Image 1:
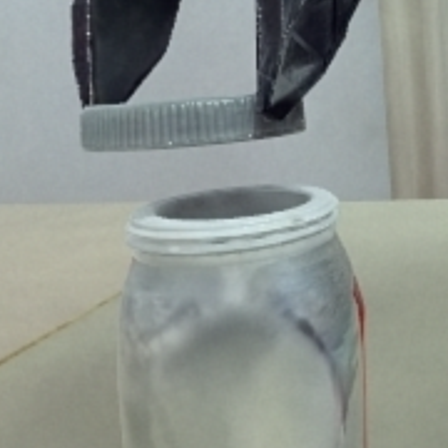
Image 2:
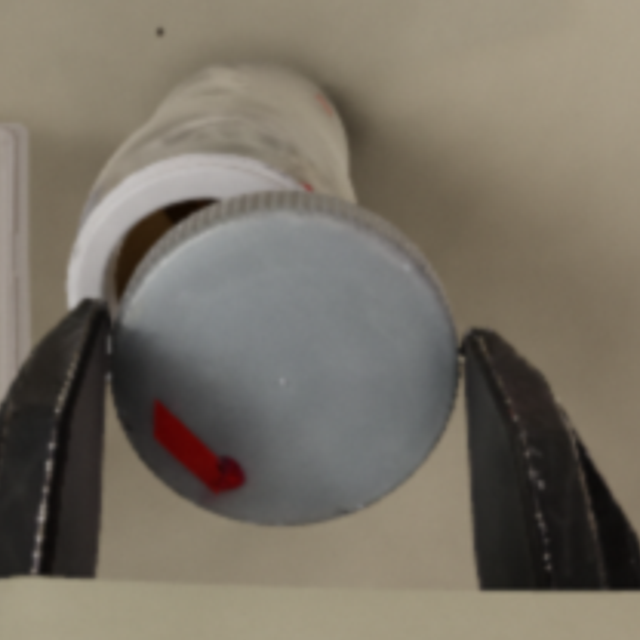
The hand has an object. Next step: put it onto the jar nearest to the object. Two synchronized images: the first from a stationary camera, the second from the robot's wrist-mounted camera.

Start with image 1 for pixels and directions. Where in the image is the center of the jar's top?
[235, 201]

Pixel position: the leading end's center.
[197, 139]

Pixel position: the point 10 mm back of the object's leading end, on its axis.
[195, 96]

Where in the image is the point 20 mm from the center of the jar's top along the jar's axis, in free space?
[230, 110]

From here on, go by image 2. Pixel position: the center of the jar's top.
[205, 300]

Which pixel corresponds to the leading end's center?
[284, 355]

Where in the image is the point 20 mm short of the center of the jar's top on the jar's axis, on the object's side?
[192, 348]

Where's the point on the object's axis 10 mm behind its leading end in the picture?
[284, 383]

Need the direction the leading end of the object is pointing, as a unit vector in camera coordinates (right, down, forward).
[-0.07, -0.45, 0.89]

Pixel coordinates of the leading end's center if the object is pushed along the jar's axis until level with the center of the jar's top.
[286, 323]

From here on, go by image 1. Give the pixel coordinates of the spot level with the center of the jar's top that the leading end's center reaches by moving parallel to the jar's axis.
[201, 196]

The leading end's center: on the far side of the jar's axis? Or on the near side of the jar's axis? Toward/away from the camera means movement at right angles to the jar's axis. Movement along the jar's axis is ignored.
far side

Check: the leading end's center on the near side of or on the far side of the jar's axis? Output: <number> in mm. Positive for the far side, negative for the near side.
11.1
